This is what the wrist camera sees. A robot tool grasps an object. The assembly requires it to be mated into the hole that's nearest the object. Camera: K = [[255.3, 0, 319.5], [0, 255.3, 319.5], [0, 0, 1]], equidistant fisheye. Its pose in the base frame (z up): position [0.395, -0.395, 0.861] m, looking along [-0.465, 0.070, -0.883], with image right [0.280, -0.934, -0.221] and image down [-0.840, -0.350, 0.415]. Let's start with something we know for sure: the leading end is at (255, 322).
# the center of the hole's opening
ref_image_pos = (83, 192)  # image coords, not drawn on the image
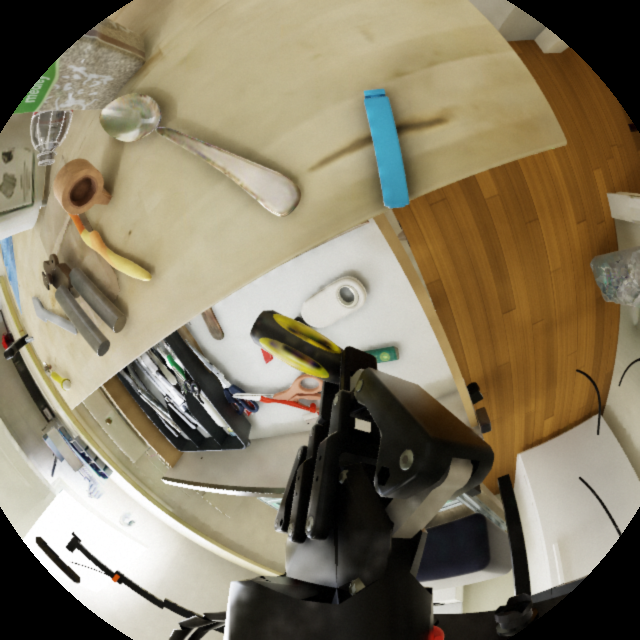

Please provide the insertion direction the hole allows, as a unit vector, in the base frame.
[0.35, 0.94, 0.00]

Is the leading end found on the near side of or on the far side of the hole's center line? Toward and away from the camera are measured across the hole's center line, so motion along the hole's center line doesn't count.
far side

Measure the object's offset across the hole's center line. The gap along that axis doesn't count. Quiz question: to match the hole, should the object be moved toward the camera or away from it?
Toward it

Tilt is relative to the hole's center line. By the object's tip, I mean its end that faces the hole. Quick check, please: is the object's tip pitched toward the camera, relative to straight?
No

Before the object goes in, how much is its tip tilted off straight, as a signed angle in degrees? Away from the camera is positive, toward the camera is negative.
+6.1°

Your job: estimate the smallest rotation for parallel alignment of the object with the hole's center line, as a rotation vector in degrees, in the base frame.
[-1, 0, -11]

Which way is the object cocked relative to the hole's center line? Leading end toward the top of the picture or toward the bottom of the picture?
down

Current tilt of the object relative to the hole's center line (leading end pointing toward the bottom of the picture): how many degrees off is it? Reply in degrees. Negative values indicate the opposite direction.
8.8

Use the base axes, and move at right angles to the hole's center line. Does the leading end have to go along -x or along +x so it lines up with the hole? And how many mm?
-x, 1.1 mm

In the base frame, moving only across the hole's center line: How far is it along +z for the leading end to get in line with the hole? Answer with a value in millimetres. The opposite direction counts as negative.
21.6

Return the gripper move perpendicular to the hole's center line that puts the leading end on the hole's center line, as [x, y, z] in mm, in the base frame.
[-1.1, 0.4, 21.6]

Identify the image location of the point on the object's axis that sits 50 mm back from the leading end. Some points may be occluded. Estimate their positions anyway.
(326, 361)

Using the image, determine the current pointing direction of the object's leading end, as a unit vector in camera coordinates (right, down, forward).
[-0.88, -0.48, -0.02]

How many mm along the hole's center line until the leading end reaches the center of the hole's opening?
180.0 mm

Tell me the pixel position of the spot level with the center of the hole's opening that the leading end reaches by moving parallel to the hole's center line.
(104, 188)
